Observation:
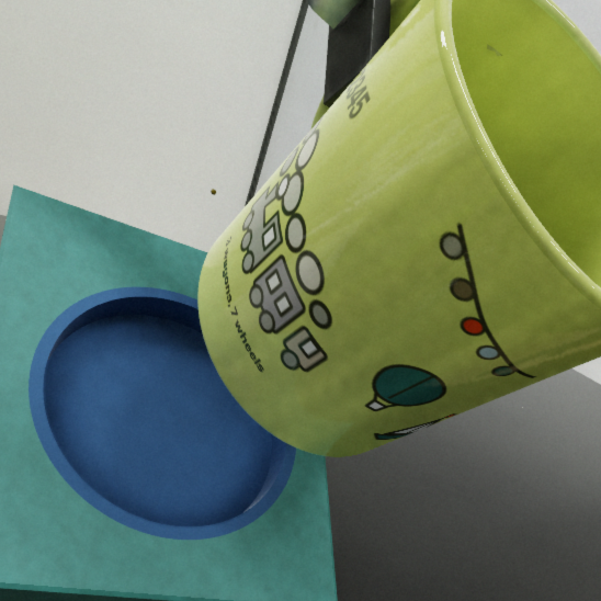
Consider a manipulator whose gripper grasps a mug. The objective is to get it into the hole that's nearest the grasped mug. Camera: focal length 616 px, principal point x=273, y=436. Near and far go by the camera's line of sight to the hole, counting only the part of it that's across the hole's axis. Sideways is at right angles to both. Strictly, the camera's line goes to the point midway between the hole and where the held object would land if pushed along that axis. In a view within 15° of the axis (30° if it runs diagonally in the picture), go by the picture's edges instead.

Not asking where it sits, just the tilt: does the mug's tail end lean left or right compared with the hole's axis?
right
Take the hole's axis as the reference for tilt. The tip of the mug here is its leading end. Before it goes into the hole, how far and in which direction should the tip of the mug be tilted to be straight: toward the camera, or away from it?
2.6° toward the camera
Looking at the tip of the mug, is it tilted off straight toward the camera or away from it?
Away
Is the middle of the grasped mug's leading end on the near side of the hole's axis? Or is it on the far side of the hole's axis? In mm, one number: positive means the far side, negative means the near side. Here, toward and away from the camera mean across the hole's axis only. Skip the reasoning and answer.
29.8
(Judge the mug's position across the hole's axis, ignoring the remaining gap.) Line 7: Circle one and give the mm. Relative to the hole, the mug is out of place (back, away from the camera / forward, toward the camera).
Back, away from the camera, 29.8 mm
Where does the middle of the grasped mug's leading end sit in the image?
x=310, y=335
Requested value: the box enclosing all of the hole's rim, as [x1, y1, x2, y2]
[44, 296, 286, 526]
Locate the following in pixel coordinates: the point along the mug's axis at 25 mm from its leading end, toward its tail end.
x=360, y=299
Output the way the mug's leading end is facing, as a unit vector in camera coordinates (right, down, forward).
[-0.55, 0.30, 0.78]
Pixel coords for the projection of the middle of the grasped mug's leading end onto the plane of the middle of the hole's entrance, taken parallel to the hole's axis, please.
x=257, y=388
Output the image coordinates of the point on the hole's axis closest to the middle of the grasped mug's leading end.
x=222, y=346
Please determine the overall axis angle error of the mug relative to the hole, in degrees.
7.6°
